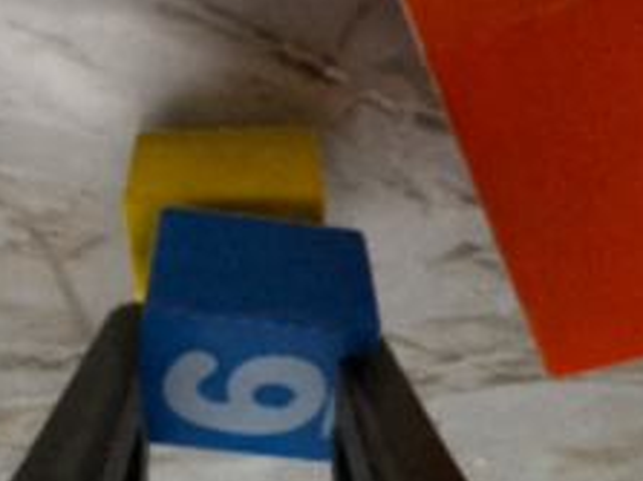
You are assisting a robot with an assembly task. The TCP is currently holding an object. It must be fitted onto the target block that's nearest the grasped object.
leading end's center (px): x=247, y=284
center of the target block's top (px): x=226, y=270

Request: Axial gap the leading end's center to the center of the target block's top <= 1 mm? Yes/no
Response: no
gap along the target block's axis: 3.4 mm
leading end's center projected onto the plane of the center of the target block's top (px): x=247, y=263

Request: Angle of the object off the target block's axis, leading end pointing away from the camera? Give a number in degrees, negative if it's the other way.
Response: 1

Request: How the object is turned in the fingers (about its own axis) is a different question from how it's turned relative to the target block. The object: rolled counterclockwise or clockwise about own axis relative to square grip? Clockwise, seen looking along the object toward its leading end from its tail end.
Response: clockwise

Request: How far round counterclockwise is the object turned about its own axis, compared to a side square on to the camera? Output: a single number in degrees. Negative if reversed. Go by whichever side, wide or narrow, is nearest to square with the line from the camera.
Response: -8

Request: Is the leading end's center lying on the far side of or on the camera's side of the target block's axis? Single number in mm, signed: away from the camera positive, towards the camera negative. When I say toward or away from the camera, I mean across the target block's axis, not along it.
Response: -1.6

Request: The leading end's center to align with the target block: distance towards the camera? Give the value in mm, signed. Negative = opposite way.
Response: -1.6

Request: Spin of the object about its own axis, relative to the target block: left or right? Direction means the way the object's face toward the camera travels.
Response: right

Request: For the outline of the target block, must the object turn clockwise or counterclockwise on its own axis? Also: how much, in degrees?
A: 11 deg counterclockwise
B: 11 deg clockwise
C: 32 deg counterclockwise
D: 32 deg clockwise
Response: A
